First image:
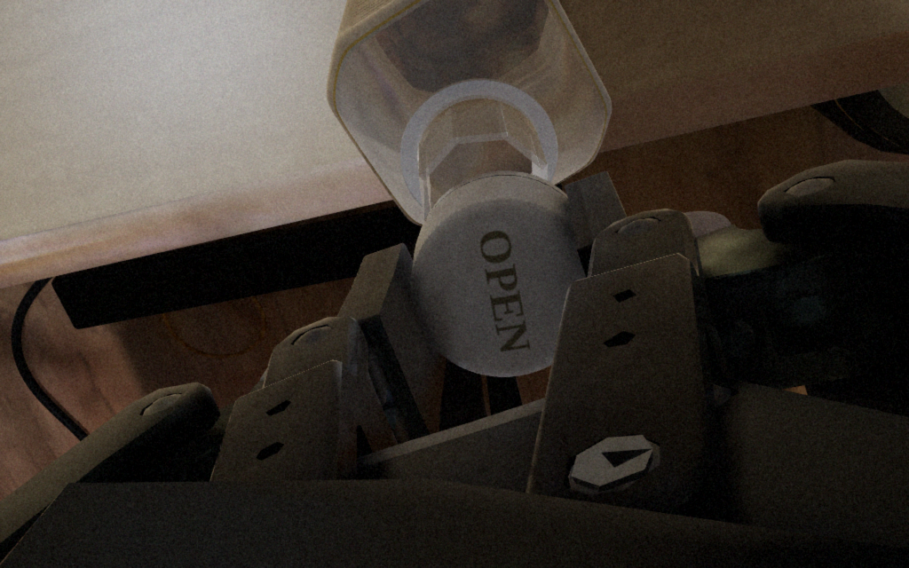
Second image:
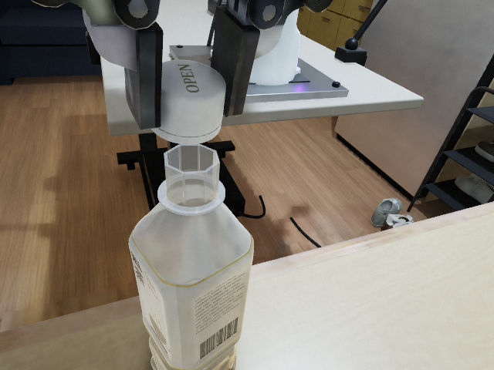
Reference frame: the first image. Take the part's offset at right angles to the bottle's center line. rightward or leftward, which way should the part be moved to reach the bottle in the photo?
leftward
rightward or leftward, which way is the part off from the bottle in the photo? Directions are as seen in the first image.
rightward
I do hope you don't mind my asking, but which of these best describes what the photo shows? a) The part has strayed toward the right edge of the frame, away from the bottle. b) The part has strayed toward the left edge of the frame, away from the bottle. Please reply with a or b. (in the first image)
a
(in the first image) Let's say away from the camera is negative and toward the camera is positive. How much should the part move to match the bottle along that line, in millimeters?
+5 mm
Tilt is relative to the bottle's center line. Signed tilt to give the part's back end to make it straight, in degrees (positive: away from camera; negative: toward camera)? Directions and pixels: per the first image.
+12.1°
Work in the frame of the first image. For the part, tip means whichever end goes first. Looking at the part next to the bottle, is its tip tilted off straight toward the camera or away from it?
Its tip is tilted off away from the camera.
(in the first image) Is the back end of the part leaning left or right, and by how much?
Left, 2.6°
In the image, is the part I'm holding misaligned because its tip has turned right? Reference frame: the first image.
Yes
